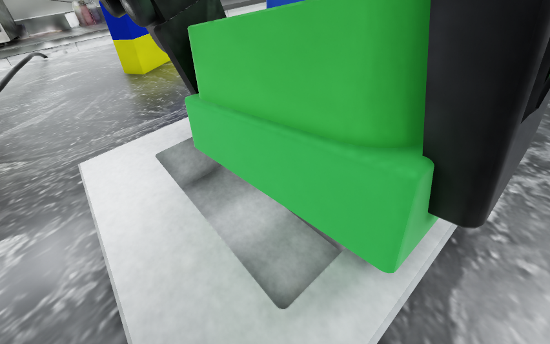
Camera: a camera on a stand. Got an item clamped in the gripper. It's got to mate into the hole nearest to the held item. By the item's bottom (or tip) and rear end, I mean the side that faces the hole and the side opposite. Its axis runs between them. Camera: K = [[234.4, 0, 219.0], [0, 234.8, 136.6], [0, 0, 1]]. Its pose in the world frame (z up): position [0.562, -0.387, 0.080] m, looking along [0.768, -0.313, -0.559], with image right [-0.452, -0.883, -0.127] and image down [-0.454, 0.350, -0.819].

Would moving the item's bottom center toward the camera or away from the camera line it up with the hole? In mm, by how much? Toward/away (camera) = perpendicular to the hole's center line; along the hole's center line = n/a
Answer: Away, 0.3 mm
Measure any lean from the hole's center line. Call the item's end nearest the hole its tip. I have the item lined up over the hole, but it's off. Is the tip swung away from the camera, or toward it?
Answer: Toward the camera.
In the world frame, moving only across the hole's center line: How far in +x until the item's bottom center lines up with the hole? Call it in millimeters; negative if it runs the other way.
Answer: 9.2
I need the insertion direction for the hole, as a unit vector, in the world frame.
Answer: [0.00, 0.00, -1.00]
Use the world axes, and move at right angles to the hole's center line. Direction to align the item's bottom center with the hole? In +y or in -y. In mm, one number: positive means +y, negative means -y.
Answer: 12.4
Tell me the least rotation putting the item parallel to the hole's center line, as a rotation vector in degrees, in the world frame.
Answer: [-4, -9, 0]
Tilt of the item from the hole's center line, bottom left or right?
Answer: Right
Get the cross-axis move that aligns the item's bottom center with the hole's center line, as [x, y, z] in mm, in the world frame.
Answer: [9.2, 12.4, 0.0]
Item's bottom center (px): [292, 161]
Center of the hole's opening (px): [240, 178]
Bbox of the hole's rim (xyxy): [153, 122, 376, 313]
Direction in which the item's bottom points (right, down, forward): [0.14, 0.90, 0.41]
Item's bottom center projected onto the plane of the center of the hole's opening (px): [291, 180]
